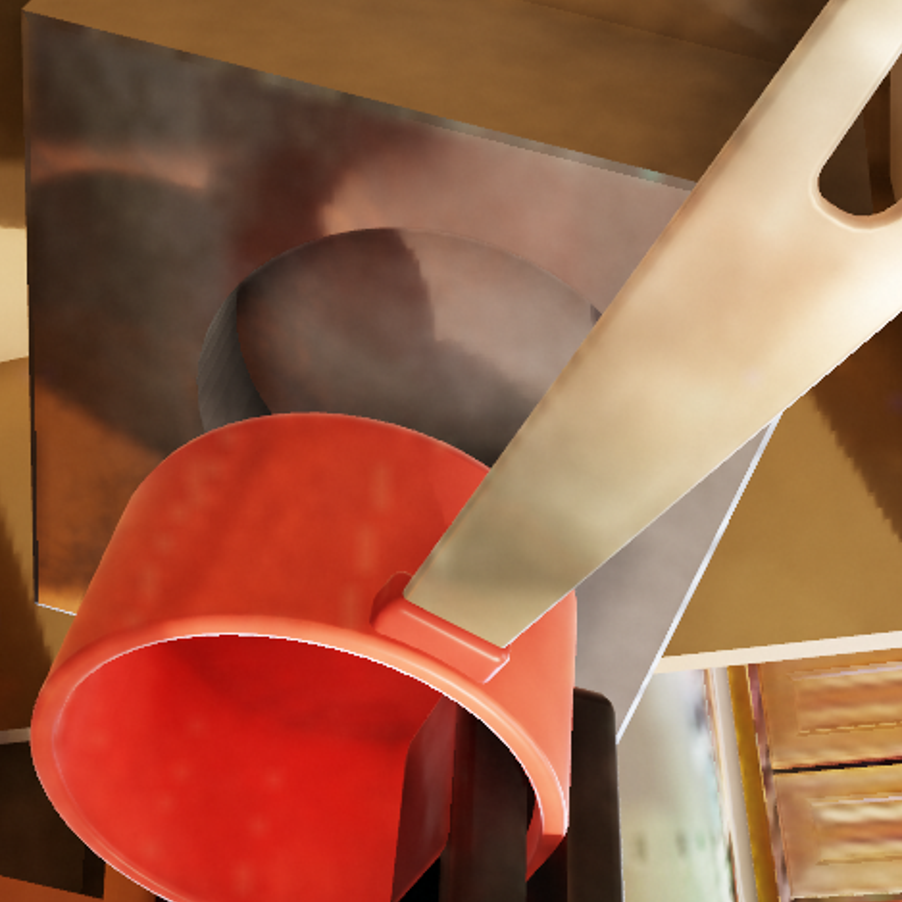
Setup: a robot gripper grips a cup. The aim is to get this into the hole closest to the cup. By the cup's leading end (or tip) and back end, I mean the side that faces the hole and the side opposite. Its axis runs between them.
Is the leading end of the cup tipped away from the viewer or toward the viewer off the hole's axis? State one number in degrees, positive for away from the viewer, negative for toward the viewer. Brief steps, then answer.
If it were straight, the cup would be seen about 48° from end-on
It's seen about 47° from end-on
Its back end leans 48 - 47 = 1° toward the viewer, so its leading end points away from the viewer
=> 1
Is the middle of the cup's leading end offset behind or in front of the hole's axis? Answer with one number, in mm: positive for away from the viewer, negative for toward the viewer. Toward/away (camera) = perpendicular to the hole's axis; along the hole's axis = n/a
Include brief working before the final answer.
Leading end at (347, 576), hole at (419, 431)
Gap along the axis ≈ 22.6 mm
Pushed straight in, it lands at (388, 450)
Its miss has a component of 27.4 px away from the viewer
Scale that way ≈ 6.01 px/mm
Offset = 27.4 / 6.01 = 4.6 mm
=> 4.6
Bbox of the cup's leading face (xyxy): [136, 405, 568, 716]
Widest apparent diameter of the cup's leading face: 440 px
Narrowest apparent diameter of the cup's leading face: 301 px
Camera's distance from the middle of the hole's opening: 16.6 cm
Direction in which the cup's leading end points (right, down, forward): [0.17, -0.66, 0.73]
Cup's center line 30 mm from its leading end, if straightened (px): (275, 794)
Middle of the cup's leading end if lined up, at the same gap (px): (380, 558)
